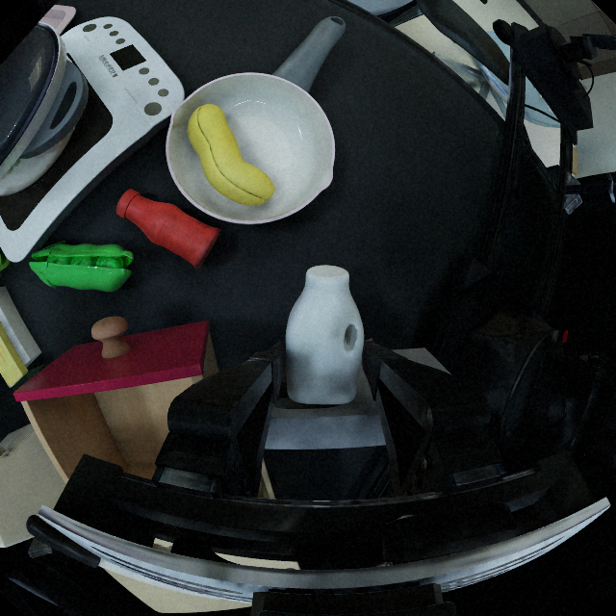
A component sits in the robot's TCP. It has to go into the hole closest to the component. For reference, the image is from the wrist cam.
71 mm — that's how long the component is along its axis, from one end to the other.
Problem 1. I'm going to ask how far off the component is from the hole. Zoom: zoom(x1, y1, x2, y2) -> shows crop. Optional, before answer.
zoom(180, 230, 400, 450)
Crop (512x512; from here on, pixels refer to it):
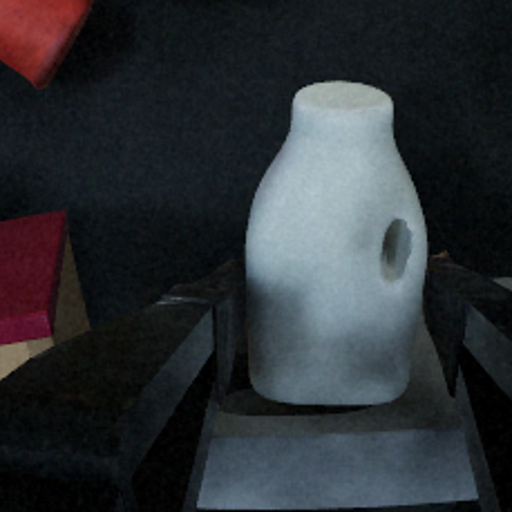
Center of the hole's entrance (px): (294, 380)
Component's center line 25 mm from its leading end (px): (333, 286)
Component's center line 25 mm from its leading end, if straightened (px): (325, 273)
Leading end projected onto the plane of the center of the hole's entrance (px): (329, 381)
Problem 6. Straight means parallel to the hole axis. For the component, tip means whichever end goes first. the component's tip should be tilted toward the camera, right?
yes
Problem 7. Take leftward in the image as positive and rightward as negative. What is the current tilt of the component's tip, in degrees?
3°
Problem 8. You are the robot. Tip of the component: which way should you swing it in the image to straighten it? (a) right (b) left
a
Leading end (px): (328, 365)
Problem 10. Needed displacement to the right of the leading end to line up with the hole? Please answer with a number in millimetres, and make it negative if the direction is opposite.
-8.8
